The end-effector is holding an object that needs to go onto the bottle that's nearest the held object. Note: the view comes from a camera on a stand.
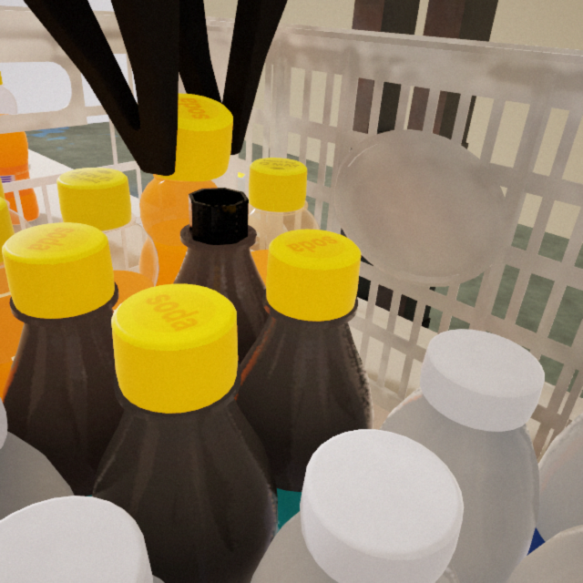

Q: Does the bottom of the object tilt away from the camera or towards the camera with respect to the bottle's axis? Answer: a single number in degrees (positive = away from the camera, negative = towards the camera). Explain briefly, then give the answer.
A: Bottom at (188, 161)
10 mm back along its center line: (189, 134)
If it were straight, that would be at (187, 132)
The difference has a component of 1.4 px towards the camera
At about 0.65 px/mm, that's 1.4 / 0.65 = 2.2 mm
Its rear end leans asin(2.2 / 10) = 13° that way, so its bottom points away from the camera
Answer: 13

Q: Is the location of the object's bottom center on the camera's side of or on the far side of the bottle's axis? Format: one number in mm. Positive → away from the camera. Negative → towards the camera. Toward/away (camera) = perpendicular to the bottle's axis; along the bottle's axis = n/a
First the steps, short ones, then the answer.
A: Bottom at (188, 161), bottle at (218, 196)
Gap along the axis ≈ 15.2 mm
Pushed straight on, it lands at (190, 203)
Its miss has a component of 6.7 px towards the camera
Scale that way ≈ 0.89 px/mm
Offset = 6.7 / 0.89 = 7.5 mm
Answer: -7.5

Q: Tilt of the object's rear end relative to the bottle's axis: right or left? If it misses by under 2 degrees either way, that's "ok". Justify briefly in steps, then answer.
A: Bottom at (188, 161)
10 mm back along its center line: (189, 134)
If it were straight, that would be at (187, 132)
The difference has a component of 2.7 px right
At about 3.01 px/mm, that's 2.7 / 3.01 = 0.9 mm
Its rear end leans asin(0.9 / 10) = 5° that way, so its bottom points left
Answer: Right

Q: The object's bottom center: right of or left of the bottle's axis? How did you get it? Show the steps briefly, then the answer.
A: Bottom at (188, 161), bottle at (218, 196)
Gap along the axis ≈ 15.2 mm
Pushed straight on, it lands at (190, 203)
Its miss has a component of 28.3 px left
Scale that way ≈ 2.72 px/mm
Offset = 28.3 / 2.72 = 10.4 mm
Answer: Left

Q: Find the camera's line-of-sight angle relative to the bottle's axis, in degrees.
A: 71

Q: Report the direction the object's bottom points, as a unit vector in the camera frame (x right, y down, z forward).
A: [-0.18, 0.75, 0.64]

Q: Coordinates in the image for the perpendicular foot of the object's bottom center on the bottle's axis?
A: (217, 156)
